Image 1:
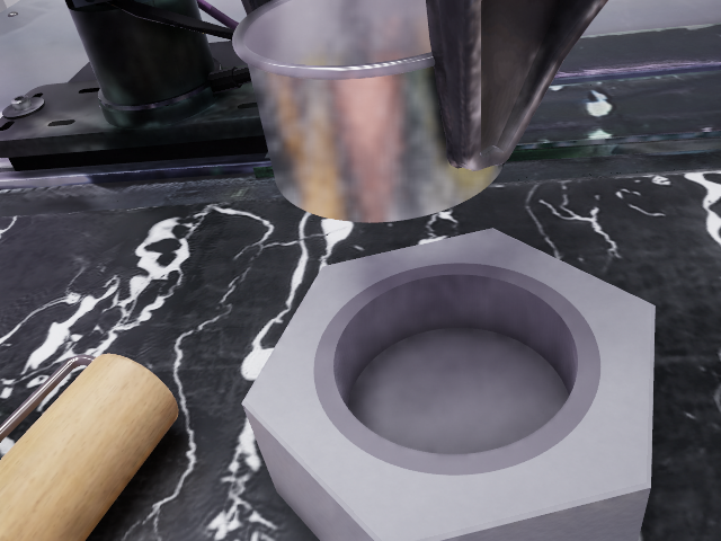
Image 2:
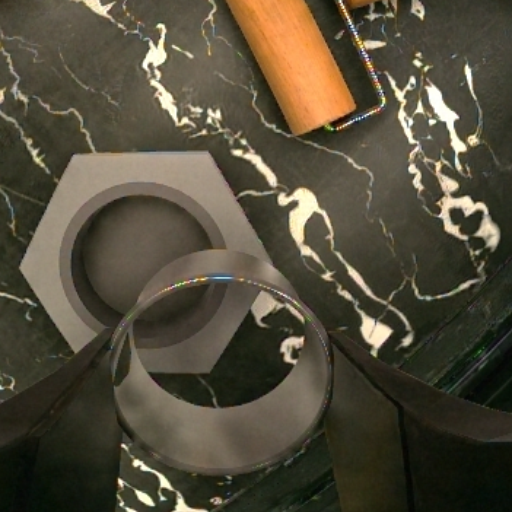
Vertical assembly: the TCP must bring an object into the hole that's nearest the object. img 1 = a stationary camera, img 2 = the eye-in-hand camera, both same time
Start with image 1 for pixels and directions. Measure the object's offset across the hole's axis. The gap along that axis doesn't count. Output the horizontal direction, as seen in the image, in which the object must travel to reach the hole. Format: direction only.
right
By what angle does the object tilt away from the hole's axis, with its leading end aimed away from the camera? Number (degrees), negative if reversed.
0
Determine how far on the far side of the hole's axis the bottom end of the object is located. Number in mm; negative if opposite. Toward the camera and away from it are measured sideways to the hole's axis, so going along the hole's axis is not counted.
+30
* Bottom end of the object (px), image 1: [388, 156]
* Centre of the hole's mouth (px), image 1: [451, 351]
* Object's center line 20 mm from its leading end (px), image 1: [379, 78]
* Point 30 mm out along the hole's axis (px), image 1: [444, 257]
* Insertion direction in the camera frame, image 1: [0.14, 0.77, 0.63]
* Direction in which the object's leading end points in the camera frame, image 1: [0.12, 0.77, 0.62]
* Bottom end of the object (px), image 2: [218, 334]
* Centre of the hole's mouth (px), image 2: [142, 269]
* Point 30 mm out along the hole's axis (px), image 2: [130, 291]
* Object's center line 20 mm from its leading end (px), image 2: [219, 361]
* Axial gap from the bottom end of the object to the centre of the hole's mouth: 39 mm
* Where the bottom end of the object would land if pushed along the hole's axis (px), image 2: [217, 297]
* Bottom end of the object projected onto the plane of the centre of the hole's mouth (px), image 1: [404, 277]
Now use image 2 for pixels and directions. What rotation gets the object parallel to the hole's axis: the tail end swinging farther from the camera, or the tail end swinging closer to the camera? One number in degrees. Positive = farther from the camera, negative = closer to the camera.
-1
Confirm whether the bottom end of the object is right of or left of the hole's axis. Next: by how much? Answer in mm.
32 mm right
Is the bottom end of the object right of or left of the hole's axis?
Right
